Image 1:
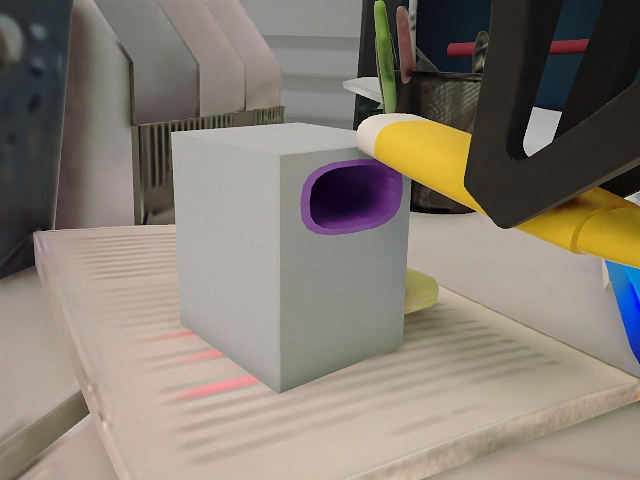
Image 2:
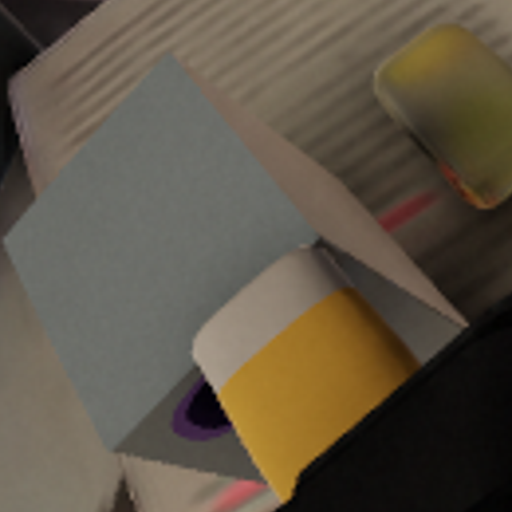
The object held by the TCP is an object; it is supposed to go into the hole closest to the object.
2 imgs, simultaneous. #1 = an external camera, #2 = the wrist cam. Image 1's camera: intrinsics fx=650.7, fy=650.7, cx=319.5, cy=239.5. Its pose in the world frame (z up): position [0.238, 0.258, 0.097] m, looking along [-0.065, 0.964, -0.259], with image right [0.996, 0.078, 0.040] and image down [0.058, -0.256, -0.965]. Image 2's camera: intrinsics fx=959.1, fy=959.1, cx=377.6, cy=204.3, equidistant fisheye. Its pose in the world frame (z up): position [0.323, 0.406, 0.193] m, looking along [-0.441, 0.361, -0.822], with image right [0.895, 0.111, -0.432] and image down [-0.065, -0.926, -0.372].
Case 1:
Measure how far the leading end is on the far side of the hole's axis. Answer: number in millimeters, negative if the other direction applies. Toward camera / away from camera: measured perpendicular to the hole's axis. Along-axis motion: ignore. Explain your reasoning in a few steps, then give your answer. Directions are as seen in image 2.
Image 2: leading end at [254, 296], hole at [264, 363]
Image 1: leading end at [388, 132], hole at [354, 196]
Let g be the gap along the axis, d the offset away from image 2's camera, and s the offset to the right in image 2
s ≈ 4.8 mm
In image 2 it looks -9.1 mm out along the axis: 0.85 g + 0.52 d - 0.01 s = -9.1
In image 1 it looks -19.6 mm across the axis (down is positive): 1.0 d + 0.01 s = -19.6
Solving: g = 1.4 mm, d = -19.6 mm
Answer: -19.6

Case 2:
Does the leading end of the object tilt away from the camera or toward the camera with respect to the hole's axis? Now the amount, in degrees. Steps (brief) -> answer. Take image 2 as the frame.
Leading end at [254, 296]
20 mm back along its center line: [329, 402]
If it were straight, that would be at [324, 392]
The difference has a component of 12.8 px away from the camera
At about 3.3 px/mm, that's 12.8 / 3.3 = 3.9 mm
Its tail end leans asin(3.9 / 20) = 11° that way, so its leading end points toward the camera
Answer: toward, 11°

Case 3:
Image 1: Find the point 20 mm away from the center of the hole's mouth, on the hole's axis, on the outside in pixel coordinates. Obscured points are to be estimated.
[408, 210]

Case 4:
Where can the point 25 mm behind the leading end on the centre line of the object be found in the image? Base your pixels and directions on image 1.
[452, 160]

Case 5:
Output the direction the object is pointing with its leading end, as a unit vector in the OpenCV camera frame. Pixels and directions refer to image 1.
[-0.58, -0.40, 0.71]

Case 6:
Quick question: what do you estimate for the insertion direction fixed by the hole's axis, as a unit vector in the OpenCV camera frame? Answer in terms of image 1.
[-0.65, -0.22, 0.73]

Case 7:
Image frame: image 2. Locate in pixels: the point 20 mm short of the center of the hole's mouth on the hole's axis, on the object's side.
[328, 452]

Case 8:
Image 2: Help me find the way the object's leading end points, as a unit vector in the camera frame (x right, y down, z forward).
[-0.57, -0.71, 0.40]

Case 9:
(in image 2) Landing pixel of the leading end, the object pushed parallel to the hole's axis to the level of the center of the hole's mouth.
[249, 290]

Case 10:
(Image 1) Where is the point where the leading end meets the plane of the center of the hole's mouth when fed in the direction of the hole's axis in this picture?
[384, 131]
